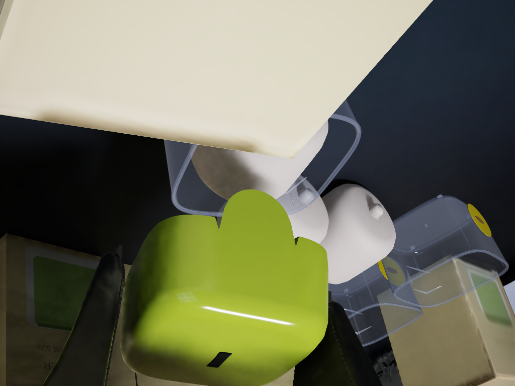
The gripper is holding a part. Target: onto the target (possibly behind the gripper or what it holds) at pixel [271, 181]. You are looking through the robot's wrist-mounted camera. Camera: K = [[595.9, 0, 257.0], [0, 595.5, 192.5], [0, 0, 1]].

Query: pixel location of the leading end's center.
[223, 240]
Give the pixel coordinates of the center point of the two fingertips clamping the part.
[219, 289]
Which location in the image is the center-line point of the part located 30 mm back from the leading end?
[219, 356]
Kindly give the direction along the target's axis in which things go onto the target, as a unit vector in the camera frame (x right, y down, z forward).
[-0.23, -0.81, 0.55]
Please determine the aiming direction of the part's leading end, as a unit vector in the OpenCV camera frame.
[0.00, -0.81, 0.59]
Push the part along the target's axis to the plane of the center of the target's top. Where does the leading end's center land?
[211, 189]
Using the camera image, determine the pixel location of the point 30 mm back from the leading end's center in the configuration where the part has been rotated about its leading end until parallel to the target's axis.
[250, 355]
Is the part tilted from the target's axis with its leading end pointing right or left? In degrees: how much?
right, 13°
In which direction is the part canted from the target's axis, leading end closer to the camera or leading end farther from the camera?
farther
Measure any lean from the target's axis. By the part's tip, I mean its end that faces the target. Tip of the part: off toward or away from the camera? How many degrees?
Away, 4°
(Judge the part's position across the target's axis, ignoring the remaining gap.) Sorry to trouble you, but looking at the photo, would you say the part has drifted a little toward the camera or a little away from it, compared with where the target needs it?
toward
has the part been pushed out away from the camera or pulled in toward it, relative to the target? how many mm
pulled in toward the camera, 3.5 mm
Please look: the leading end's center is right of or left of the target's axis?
left
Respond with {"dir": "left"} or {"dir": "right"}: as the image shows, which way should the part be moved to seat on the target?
{"dir": "right"}
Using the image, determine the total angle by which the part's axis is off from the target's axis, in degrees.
13°
